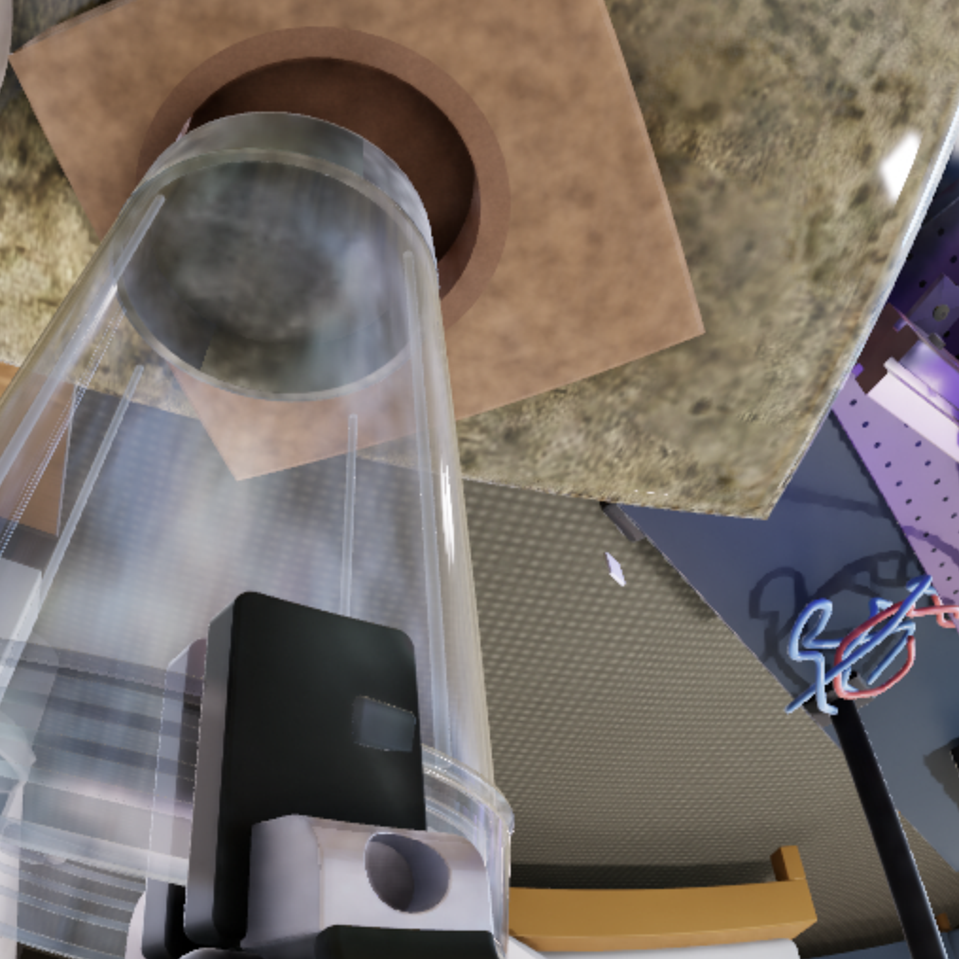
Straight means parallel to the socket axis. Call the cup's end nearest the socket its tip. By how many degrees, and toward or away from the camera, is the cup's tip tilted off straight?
11.5 degrees, toward the camera.
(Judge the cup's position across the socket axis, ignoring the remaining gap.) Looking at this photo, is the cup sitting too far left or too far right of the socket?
It's sitting too far left.
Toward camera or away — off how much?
3.4 mm away from the camera.
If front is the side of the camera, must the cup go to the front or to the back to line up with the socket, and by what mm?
To the front, 3.4 mm.
